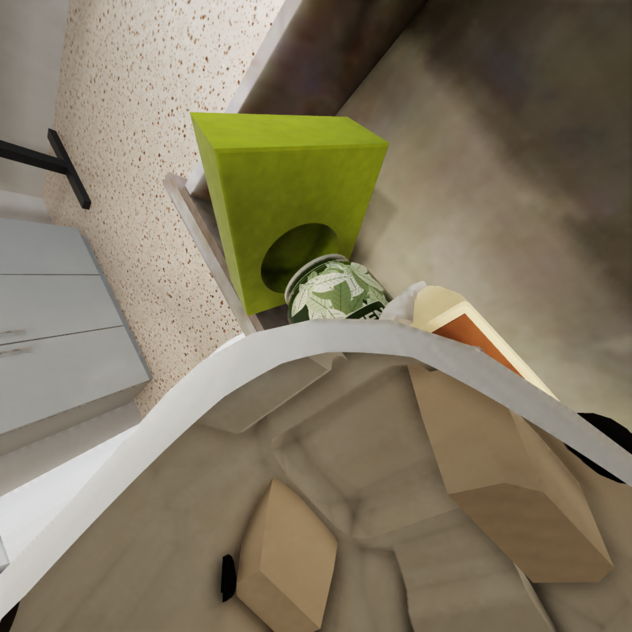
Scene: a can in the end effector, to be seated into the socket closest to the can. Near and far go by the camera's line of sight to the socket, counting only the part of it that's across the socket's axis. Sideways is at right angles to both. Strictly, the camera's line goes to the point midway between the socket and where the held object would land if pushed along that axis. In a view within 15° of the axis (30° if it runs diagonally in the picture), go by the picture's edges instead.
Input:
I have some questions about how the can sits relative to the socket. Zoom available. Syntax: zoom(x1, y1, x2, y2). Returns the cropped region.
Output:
zoom(220, 170, 410, 360)
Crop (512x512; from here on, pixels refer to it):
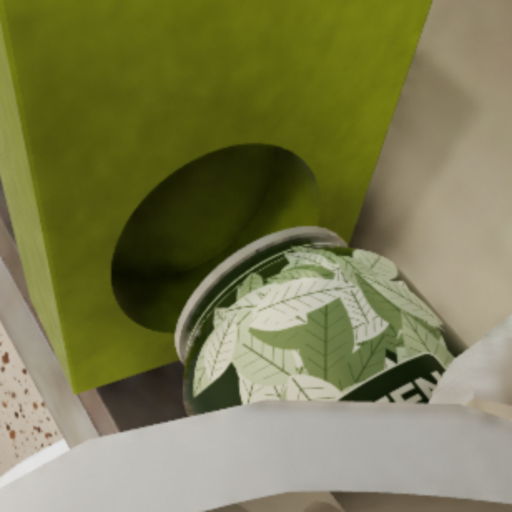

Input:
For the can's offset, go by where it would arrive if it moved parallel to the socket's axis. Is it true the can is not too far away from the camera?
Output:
Yes

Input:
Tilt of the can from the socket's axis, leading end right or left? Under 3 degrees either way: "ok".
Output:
ok

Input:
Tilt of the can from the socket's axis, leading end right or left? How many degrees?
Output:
0.0 degrees

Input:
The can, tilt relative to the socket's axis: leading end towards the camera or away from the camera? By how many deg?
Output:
1.3 degrees towards
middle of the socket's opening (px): x=221, y=250
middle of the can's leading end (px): x=263, y=305
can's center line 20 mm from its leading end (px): x=302, y=359
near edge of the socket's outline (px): x=168, y=176
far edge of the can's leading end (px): x=290, y=343
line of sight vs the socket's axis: 50.3 degrees
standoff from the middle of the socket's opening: 28 mm
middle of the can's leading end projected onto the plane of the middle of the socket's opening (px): x=218, y=241
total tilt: 1.3 degrees
